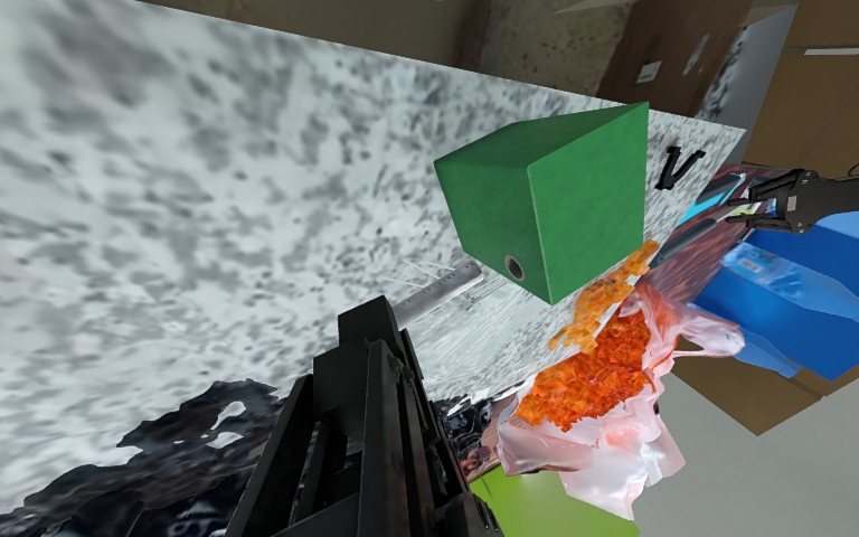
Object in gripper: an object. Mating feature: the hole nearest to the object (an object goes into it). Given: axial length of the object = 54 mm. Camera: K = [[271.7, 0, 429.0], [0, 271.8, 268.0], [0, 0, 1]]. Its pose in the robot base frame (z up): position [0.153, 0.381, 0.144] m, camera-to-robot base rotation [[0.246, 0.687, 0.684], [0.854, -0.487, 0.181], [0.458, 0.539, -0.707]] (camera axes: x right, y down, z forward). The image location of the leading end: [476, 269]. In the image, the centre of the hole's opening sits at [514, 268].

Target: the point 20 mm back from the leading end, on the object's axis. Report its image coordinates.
[427, 299]
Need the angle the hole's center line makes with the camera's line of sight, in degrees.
65
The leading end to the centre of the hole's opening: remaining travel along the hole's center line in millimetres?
14.8 mm
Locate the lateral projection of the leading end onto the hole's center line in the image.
[481, 288]
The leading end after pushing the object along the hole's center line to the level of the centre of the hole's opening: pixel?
[510, 249]
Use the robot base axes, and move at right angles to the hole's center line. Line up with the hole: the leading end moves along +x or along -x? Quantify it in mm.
8.8 mm +x
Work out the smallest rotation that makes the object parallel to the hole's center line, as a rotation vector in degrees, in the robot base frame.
[1, 0, 0]
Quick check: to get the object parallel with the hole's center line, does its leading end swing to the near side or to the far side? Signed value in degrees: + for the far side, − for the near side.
0
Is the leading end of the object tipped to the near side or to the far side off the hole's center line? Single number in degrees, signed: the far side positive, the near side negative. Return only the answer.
0
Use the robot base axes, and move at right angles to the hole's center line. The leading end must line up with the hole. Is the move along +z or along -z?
+z
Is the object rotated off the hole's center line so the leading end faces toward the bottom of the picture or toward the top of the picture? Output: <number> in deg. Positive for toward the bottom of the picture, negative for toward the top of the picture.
-1
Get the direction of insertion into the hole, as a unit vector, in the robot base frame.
[0.00, 1.00, 0.00]
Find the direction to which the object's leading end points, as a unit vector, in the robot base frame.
[0.00, 1.00, -0.01]
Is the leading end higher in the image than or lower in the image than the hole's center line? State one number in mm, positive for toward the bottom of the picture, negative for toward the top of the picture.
-6.5
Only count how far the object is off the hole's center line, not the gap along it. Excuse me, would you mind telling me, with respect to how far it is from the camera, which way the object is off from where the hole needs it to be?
Too near the camera
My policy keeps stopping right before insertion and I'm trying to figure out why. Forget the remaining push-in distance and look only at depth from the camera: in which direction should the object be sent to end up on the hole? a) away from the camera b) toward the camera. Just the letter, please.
a
